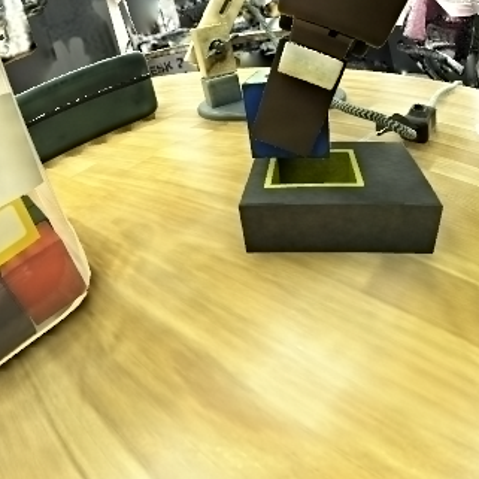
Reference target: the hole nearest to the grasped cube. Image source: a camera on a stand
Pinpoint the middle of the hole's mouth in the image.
(313,166)
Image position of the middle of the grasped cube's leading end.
(294,144)
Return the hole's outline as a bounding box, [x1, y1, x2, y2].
[270, 151, 357, 184]
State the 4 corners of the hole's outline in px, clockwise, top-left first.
(276,153), (348,151), (357,183), (270,184)
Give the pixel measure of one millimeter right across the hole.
2.5
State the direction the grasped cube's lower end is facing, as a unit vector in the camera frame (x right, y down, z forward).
[0.17, 0.71, 0.68]
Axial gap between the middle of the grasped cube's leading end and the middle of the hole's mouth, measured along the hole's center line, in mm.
8.0 mm
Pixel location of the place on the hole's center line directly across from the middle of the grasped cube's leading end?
(312,147)
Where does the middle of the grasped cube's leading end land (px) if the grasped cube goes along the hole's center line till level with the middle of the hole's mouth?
(295,162)
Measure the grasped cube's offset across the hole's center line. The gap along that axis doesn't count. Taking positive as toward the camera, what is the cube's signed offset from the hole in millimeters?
-5.0 mm
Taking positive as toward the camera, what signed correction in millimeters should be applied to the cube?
+5.0 mm
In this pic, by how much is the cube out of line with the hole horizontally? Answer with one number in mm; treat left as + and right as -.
+7.1 mm
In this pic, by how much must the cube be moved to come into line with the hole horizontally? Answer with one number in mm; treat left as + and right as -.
-7.1 mm
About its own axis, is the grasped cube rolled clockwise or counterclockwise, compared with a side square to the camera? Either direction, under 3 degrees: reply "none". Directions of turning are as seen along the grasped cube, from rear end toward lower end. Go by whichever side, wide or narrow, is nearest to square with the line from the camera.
Clockwise
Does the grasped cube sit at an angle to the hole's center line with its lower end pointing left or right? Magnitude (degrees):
Left, 1 degree
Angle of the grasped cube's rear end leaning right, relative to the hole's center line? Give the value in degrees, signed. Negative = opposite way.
1
